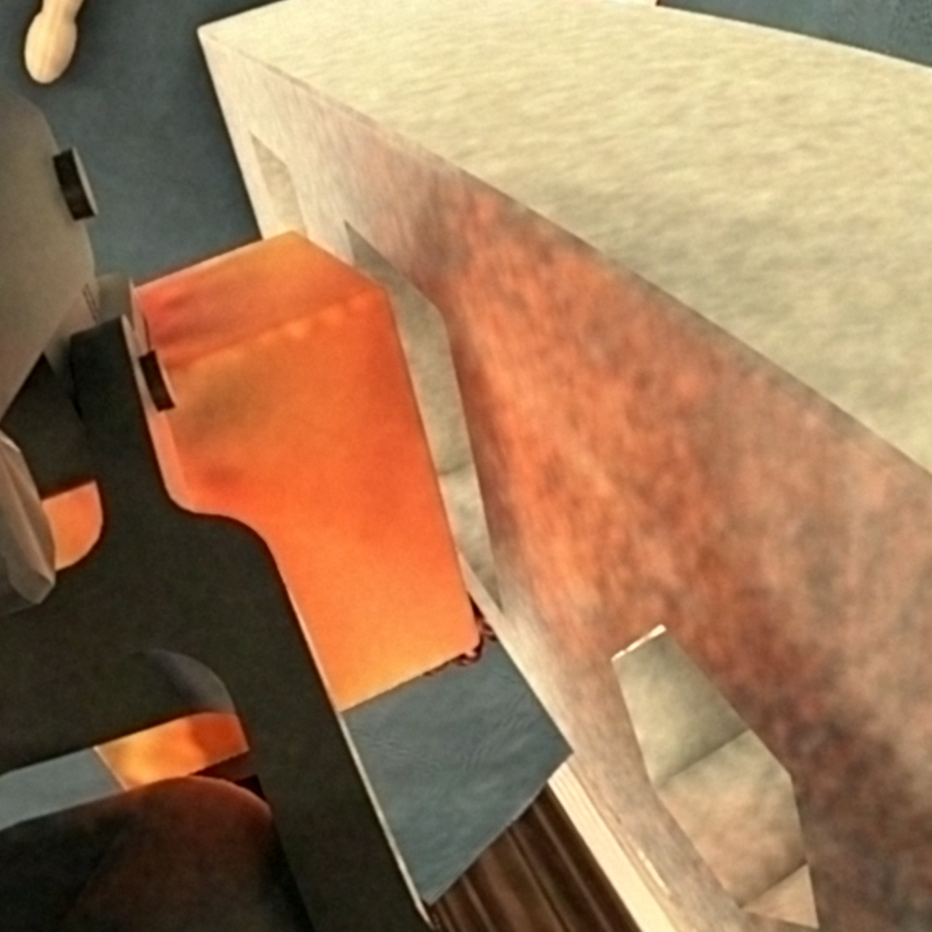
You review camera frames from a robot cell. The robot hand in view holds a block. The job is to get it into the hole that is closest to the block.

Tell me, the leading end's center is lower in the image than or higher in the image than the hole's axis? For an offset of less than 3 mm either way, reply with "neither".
neither

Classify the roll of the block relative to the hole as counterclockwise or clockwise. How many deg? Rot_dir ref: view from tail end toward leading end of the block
6.7 degrees counterclockwise

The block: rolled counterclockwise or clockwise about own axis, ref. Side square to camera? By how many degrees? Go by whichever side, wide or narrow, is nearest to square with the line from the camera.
31.2 degrees clockwise

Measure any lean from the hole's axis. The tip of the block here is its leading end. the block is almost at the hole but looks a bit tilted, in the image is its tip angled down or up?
its tip is angled up.

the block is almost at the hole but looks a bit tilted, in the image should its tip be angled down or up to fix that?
its tip should be angled down.

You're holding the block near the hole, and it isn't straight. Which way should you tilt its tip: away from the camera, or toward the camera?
toward

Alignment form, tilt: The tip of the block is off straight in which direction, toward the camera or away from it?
The tip is off straight by 4.5° away from the camera.

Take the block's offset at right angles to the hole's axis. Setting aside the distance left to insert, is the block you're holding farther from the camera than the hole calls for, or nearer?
Nearer

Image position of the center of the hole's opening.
[426, 421]

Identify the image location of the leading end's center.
[390, 433]

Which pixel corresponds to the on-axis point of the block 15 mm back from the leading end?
[296, 475]

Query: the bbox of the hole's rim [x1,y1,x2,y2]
[343, 218, 504, 618]

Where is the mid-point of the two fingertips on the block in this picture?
[146, 521]

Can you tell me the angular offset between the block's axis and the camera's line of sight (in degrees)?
76.0

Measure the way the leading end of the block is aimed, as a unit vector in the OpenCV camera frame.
[0.90, -0.38, 0.24]

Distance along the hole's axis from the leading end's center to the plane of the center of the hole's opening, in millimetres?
8.8 mm

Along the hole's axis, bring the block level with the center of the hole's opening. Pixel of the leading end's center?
[444, 410]

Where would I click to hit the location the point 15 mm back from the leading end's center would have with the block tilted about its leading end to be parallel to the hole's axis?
[294, 473]

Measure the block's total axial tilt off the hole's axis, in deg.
4.8
